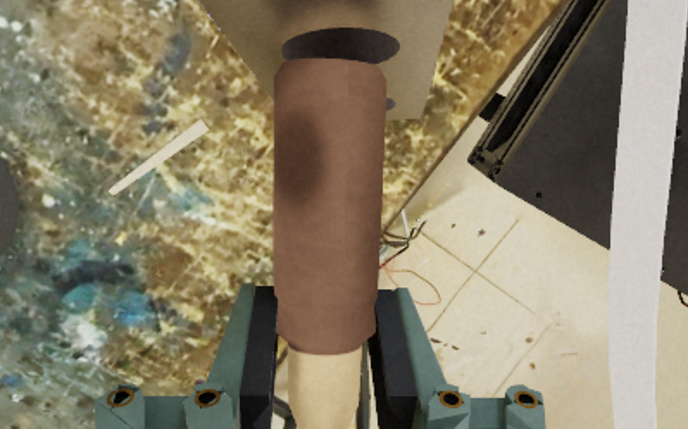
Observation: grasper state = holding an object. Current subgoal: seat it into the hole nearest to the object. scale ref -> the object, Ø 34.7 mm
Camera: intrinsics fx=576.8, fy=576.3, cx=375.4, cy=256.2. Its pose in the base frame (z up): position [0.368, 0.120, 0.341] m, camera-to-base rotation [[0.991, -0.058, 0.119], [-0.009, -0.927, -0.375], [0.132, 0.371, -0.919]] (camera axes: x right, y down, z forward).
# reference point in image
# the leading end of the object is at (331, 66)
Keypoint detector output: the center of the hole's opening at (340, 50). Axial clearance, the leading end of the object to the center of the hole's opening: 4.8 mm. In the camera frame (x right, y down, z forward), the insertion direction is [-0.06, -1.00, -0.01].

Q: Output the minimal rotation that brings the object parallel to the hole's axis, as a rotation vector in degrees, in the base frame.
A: [-10, 2, 4]
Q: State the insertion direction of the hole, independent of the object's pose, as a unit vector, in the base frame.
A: [0.00, 0.93, -0.37]
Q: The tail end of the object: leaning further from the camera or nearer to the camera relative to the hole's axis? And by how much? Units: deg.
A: 9 degrees further
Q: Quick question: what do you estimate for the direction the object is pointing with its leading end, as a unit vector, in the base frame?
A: [0.07, 0.98, -0.21]
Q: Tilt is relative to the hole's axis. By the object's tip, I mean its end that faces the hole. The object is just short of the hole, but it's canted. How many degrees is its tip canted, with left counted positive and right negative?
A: -5°
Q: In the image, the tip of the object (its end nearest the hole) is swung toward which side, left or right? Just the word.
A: right
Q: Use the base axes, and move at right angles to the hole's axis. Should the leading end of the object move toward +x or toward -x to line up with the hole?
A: +x
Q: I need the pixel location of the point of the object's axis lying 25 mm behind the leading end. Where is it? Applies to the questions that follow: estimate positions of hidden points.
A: (329, 148)
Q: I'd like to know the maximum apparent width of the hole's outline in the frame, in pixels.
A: 120
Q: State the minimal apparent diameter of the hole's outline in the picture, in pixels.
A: 42
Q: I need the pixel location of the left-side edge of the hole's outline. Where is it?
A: (280, 53)
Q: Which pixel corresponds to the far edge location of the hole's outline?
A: (341, 69)
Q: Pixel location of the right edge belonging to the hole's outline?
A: (400, 48)
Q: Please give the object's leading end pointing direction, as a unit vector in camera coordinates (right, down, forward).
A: [0.03, -0.99, -0.17]
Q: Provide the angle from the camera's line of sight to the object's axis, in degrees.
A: 82
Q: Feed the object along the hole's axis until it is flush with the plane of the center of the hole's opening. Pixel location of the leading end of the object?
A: (330, 50)
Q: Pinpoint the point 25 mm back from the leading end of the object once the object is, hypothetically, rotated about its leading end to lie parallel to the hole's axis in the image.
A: (335, 147)
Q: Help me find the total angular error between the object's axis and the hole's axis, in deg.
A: 10
